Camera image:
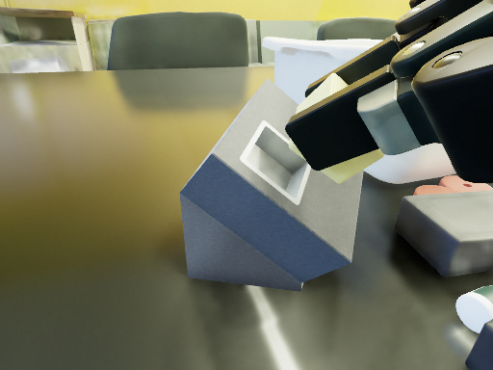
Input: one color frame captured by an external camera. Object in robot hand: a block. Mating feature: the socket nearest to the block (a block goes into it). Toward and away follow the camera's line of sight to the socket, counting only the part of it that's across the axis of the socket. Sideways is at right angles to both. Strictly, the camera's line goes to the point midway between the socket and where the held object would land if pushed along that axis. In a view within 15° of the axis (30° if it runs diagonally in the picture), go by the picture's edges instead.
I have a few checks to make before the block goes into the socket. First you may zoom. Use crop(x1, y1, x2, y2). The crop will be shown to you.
crop(220, 80, 390, 250)
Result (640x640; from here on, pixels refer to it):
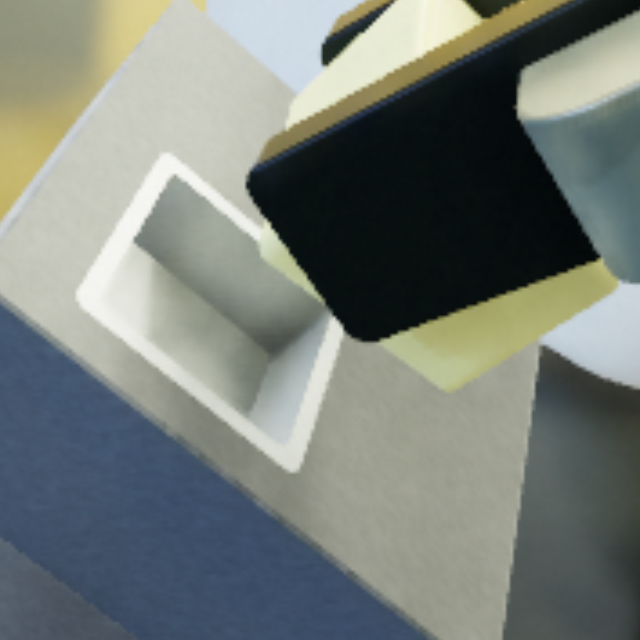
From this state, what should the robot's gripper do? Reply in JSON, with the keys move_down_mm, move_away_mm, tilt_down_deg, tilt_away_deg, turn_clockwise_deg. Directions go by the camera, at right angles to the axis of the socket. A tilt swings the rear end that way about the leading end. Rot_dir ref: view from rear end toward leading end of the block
{"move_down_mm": -5.4, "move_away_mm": -0.1, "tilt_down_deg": -1, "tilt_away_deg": 0, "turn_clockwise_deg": 8}
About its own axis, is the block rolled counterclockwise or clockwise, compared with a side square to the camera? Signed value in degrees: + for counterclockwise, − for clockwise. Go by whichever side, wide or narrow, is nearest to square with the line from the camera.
26
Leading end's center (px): (365, 244)
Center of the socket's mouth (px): (226, 303)
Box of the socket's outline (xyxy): [97, 170, 335, 450]
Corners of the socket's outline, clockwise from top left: (173, 170), (335, 306), (285, 450), (97, 300)
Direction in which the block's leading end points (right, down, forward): [-0.55, 0.46, 0.70]
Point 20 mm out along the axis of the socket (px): (335, 205)
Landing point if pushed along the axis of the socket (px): (255, 336)
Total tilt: 1°
